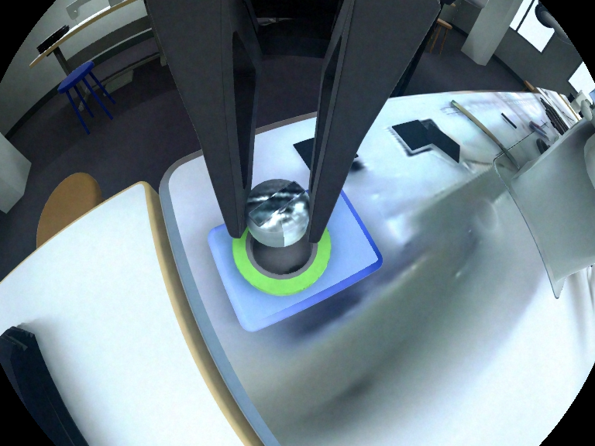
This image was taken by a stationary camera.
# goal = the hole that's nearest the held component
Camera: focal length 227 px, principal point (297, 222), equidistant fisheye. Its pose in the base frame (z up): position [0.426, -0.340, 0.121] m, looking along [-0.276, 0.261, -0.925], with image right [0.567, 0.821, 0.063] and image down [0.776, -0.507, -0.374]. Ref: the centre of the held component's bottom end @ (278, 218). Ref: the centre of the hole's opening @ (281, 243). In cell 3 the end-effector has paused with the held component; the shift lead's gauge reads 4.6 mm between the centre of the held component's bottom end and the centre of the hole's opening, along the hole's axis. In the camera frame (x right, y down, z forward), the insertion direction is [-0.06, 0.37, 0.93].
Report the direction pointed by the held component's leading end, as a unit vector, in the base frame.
[0.04, -0.03, -1.00]
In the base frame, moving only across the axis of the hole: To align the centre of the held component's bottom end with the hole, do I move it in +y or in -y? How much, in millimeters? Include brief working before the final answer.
Move right ≈ 1.1 mm, along [0.52, 0.85, 0.00]
Move away from the camera ≈ -8.1 mm, along [-0.85, 0.52, 0.00]
y: 1.1 × 0.85 + -8.1 × 0.52 = -3.3 mm
Answer: -y, 3.3 mm
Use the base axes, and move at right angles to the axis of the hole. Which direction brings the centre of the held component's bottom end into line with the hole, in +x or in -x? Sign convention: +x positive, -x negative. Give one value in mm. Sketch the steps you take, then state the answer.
Move right ≈ 1.1 mm, along [0.52, 0.85, 0.00]
Move away from the camera ≈ -8.1 mm, along [-0.85, 0.52, 0.00]
x: 1.1 × 0.52 + -8.1 × -0.85 = 7.5 mm
Answer: 7.5
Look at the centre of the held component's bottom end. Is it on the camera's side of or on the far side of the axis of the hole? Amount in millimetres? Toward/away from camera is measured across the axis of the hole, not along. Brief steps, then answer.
Leading end at (278, 218), hole at (281, 243)
Gap along the axis ≈ 4.6 mm
Pushed straight in, it lands at (278, 223)
Its miss has a component of 20.2 px away from the camera
Scale that way ≈ 2.49 px/mm
Offset = 20.2 / 2.49 = 8.1 mm
Answer: far side, 8.1 mm
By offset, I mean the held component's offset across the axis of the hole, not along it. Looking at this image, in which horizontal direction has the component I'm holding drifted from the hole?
To the left.
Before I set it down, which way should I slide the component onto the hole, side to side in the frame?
Right
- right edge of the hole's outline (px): (313, 242)
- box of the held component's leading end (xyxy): [247, 192, 309, 248]
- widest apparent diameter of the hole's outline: 63 px
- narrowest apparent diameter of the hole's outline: 60 px
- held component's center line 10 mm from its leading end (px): (277, 205)
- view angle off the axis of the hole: 17°
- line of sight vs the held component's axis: 26°
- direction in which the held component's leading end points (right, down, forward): [-0.06, 0.42, 0.90]
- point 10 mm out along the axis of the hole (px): (281, 234)
